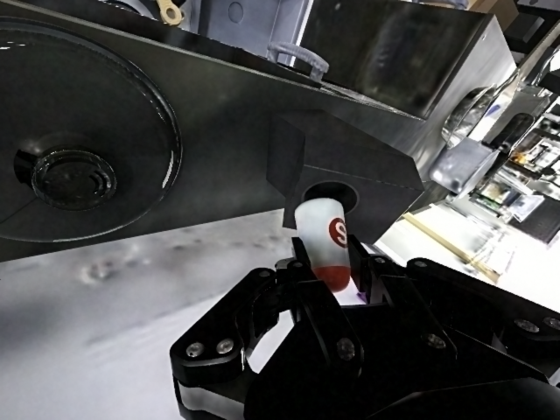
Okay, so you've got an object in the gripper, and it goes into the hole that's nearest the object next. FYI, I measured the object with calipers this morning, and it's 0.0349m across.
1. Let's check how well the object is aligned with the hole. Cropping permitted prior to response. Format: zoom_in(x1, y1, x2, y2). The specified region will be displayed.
zoom_in(250, 160, 400, 310)
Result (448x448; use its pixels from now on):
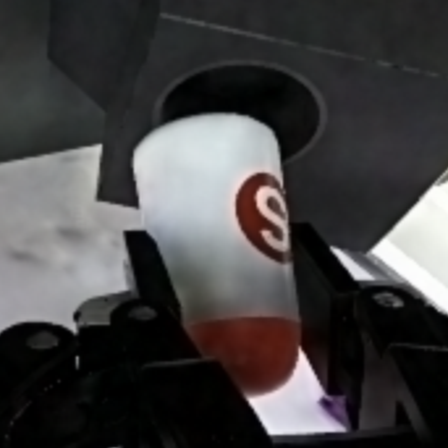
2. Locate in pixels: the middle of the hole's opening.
(237, 121)
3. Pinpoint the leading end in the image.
(202, 142)
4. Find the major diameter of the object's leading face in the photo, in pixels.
137 px
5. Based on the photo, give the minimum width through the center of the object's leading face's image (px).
60 px
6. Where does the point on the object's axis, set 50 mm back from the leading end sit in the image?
(233, 350)
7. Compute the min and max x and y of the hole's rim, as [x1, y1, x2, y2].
[158, 64, 319, 170]
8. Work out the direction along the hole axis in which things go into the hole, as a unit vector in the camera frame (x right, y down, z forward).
[0.11, -0.77, 0.63]
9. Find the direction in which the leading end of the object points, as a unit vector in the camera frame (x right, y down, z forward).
[-0.06, -0.89, 0.45]
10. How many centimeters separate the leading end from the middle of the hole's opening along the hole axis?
0.69 cm
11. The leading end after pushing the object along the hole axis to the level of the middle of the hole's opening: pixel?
(202, 121)
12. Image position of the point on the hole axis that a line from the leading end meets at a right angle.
(238, 143)
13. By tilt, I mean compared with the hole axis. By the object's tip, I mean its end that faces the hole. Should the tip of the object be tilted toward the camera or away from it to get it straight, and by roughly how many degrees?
Away from the camera, 14°
